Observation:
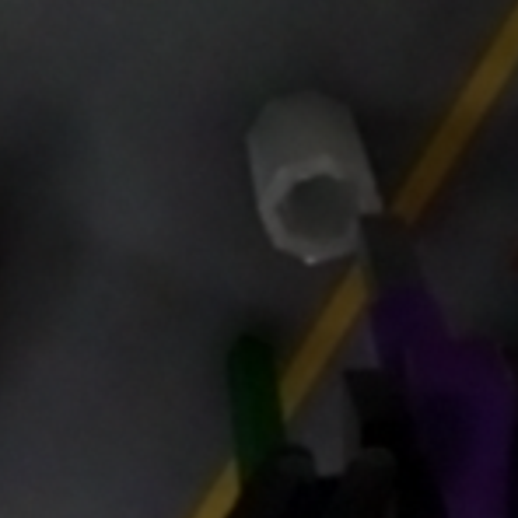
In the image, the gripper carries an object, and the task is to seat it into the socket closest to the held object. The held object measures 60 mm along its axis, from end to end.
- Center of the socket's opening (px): (321, 209)
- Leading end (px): (376, 225)
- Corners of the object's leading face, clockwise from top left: (357, 208), (396, 208), (395, 242), (356, 242)
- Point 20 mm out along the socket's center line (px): (338, 278)
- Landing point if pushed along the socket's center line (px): (360, 175)

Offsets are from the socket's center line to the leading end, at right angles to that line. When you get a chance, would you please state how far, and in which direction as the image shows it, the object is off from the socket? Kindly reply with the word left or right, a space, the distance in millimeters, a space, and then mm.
right 9 mm

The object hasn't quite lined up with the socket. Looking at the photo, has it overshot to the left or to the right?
It has overshot to the right.

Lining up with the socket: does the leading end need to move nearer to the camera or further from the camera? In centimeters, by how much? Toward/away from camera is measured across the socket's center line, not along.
Further, 0.5 cm

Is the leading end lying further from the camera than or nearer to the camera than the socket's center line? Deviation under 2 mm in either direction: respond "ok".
Nearer

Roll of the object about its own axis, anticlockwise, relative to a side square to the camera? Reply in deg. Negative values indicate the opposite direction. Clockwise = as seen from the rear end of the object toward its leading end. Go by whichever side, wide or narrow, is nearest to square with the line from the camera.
-16.5

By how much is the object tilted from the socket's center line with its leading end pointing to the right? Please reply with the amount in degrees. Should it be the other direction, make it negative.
0.3
